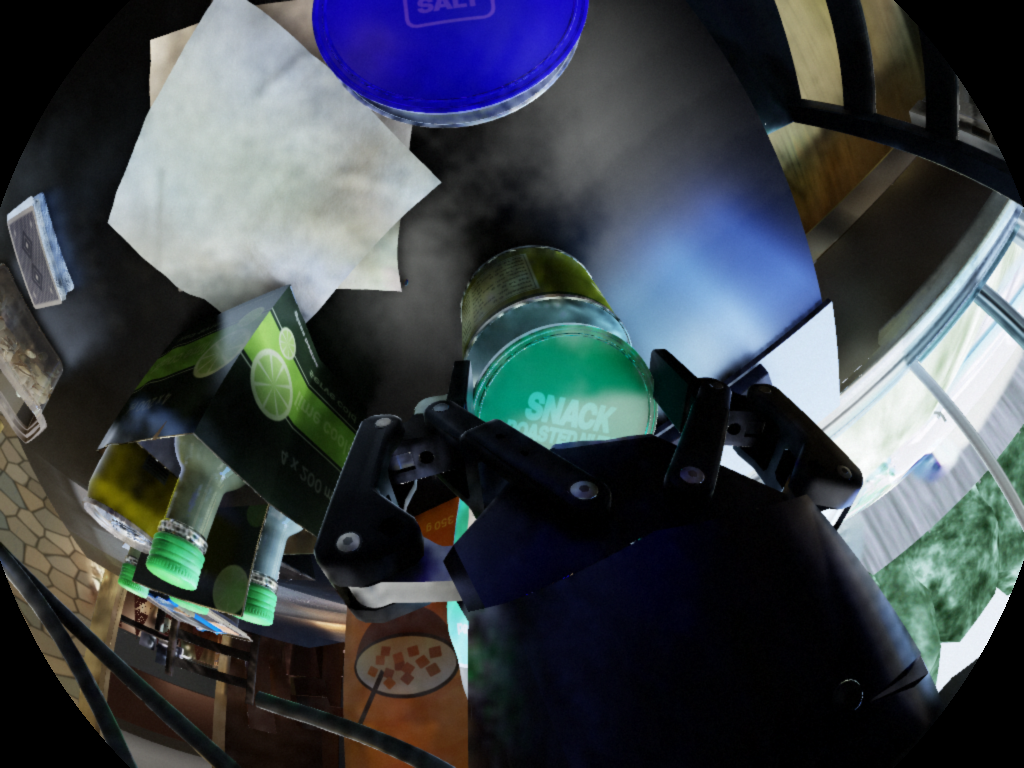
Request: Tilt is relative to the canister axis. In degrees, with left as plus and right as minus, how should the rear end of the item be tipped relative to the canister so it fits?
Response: +7°
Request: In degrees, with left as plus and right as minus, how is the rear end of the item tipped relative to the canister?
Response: -7°
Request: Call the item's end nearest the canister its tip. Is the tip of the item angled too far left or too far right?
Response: Too far left
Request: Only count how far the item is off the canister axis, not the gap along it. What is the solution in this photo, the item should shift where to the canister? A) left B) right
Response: A
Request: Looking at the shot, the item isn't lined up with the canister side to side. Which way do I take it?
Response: Left
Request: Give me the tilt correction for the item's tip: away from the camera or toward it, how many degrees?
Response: Toward the camera, 24°
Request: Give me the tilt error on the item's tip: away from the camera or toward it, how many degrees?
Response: Away from the camera, 24°
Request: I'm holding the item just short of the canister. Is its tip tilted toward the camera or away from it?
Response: Away from the camera.
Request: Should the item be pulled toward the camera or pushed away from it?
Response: pulled
